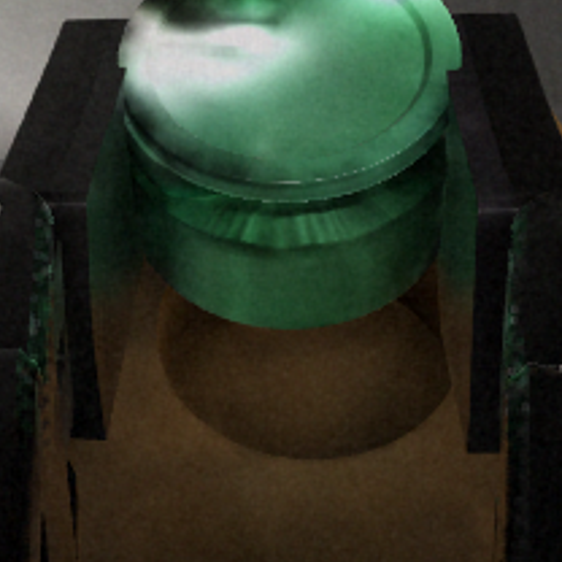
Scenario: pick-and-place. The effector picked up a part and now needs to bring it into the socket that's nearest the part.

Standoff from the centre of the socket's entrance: 23.5 mm

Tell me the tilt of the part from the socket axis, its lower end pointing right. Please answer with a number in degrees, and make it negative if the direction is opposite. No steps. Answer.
0
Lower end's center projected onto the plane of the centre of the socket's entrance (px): [292, 342]
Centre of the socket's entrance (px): [308, 325]

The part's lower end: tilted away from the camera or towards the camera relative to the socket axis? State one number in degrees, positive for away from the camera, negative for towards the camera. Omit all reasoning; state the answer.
3

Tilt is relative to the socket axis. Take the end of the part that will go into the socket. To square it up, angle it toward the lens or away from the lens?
Toward the lens
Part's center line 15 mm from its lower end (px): [285, 89]
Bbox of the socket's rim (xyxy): [156, 210, 463, 459]
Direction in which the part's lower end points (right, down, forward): [0.10, 0.67, 0.74]

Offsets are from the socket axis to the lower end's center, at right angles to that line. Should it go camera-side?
No.

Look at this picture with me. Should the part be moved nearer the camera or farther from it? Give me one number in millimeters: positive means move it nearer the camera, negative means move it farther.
-2.2 mm
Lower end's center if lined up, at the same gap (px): [306, 179]
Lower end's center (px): [289, 196]
